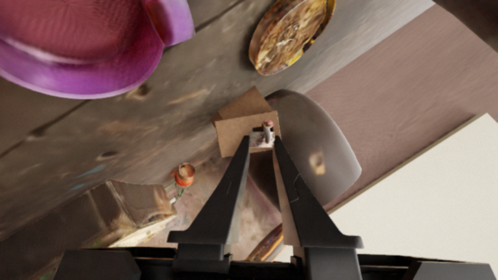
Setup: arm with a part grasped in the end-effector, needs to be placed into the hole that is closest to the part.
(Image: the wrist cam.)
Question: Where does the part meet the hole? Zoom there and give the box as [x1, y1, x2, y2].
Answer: [210, 110, 310, 210]
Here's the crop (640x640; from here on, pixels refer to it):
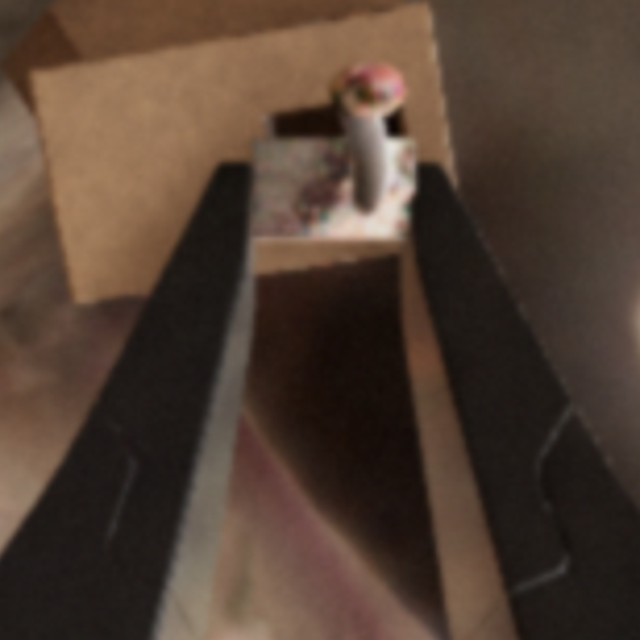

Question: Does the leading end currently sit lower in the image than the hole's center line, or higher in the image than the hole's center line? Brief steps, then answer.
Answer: Leading end at (328, 194), hole at (338, 147)
Gap along the axis ≈ 24.6 mm
Pushed straight in, it lands at (328, 168)
Its miss has a component of 21.5 px toward the bottom of the picture
Scale that way ≈ 7.26 px/mm
Offset = 21.5 / 7.26 = 3.0 mm
Answer: Lower

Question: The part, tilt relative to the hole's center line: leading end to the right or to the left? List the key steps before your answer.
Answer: Leading end at (328, 194)
50 mm back along its center line: (366, 144)
If it were straight, that would be at (330, 289)
The difference has a component of 35.0 px to the right
At about 13.21 px/mm, that's 35.0 / 13.21 = 2.6 mm
Its back end leans asin(2.6 / 50) = 3° that way, so its leading end points to the left
Answer: Left

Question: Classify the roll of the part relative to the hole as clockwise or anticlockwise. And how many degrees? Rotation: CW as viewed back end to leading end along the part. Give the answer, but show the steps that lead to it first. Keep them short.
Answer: Across its leading end, its midline runs from (252, 193) to (405, 195)
Matched to the hole, that would run from (253, 207) to (403, 182)
So it's rolled about 10° clockwise
Answer: 10° clockwise

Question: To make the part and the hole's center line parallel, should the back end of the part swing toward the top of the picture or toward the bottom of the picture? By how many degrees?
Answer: 13° down
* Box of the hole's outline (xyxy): [262, 92, 414, 200]
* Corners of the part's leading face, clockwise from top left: (253, 147), (405, 149), (405, 241), (252, 240)
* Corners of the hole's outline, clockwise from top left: (262, 115), (400, 92), (414, 178), (277, 200)
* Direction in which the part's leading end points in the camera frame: [0.01, 0.08, 1.00]
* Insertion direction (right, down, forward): [0.06, -0.14, 0.99]
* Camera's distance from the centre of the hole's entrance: 16.6 cm
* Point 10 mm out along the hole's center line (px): (339, 155)
